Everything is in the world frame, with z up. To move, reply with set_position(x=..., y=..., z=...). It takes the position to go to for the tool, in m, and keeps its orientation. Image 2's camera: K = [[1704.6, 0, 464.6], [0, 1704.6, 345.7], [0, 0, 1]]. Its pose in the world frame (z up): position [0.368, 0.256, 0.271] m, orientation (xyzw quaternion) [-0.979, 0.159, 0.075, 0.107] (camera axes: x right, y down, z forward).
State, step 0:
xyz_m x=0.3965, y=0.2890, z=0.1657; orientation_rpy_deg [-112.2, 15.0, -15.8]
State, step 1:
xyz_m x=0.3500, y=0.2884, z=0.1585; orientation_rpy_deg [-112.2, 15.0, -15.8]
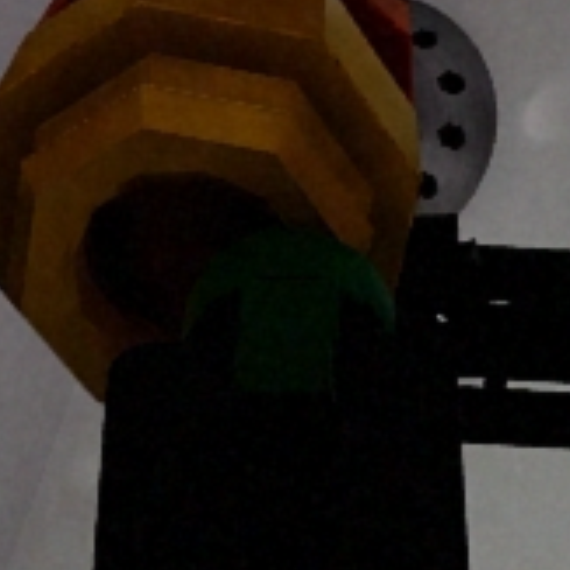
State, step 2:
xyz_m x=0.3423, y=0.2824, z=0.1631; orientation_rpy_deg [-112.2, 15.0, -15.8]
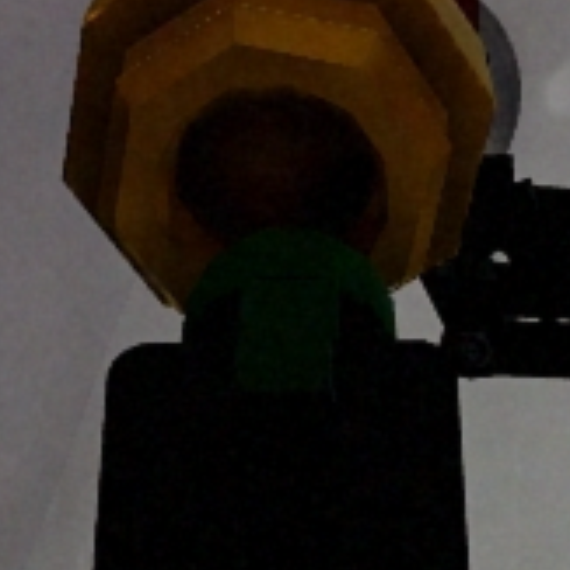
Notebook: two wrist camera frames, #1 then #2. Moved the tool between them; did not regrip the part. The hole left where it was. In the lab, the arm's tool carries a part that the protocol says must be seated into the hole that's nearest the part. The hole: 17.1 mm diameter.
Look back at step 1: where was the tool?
x=0.3500, y=0.2884, z=0.1585
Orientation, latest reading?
[-112.2, 15.0, -15.8]
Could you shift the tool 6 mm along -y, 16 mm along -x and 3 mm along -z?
set_position(x=0.3263, y=0.2764, z=0.1601)
